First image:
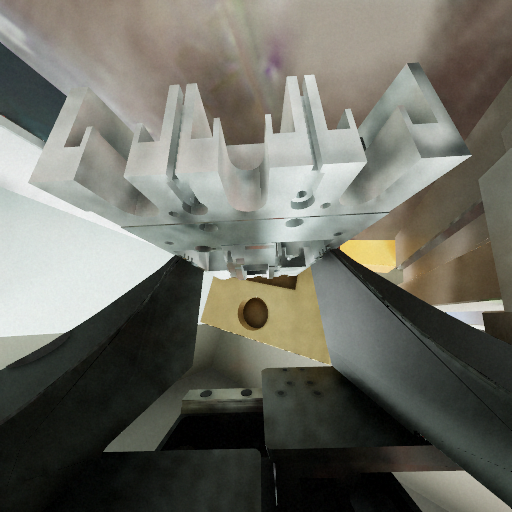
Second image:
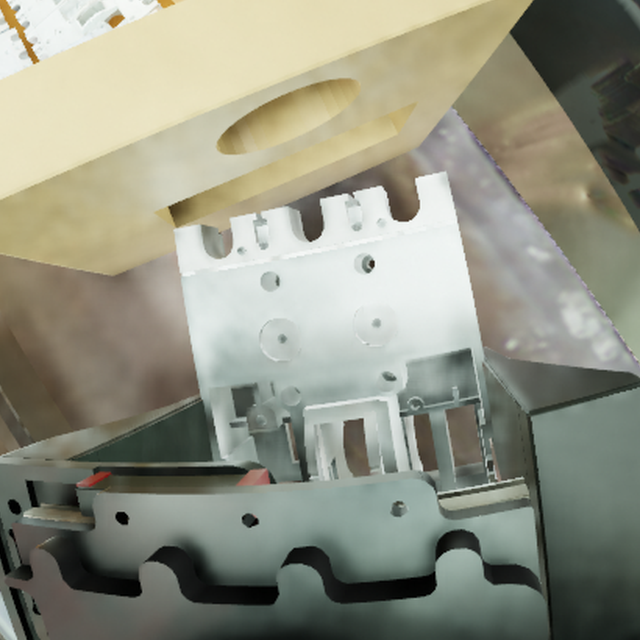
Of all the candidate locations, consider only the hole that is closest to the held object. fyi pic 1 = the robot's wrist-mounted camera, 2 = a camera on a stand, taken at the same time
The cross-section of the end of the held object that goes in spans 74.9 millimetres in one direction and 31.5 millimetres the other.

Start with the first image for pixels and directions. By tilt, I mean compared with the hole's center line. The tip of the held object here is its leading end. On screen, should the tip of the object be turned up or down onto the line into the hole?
down

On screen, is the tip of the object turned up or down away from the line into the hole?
up

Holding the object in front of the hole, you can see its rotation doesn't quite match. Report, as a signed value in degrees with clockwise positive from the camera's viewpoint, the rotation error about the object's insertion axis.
-15.2 degrees

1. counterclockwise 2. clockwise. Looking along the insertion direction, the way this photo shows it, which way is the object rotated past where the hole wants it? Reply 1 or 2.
1

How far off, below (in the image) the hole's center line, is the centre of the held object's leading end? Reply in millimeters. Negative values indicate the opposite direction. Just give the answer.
-2.8

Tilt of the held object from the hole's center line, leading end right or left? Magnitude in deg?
Left, 13.4°

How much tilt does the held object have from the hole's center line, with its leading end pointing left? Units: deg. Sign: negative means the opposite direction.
13.4
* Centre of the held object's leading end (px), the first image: (257, 262)
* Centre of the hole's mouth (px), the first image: (262, 268)
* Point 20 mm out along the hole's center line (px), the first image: (257, 263)
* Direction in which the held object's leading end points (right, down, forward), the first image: [0.03, 0.28, 0.96]
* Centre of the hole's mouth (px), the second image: (289, 169)
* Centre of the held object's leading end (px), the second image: (316, 208)
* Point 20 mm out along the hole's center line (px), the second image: (317, 233)
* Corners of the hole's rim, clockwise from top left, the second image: (152, 212), (419, 100), (398, 134), (176, 228)
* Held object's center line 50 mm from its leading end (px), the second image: (348, 381)
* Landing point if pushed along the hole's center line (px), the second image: (297, 167)
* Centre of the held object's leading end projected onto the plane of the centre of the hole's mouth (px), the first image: (260, 265)

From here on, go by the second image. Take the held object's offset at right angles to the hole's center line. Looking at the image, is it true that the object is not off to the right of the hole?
No
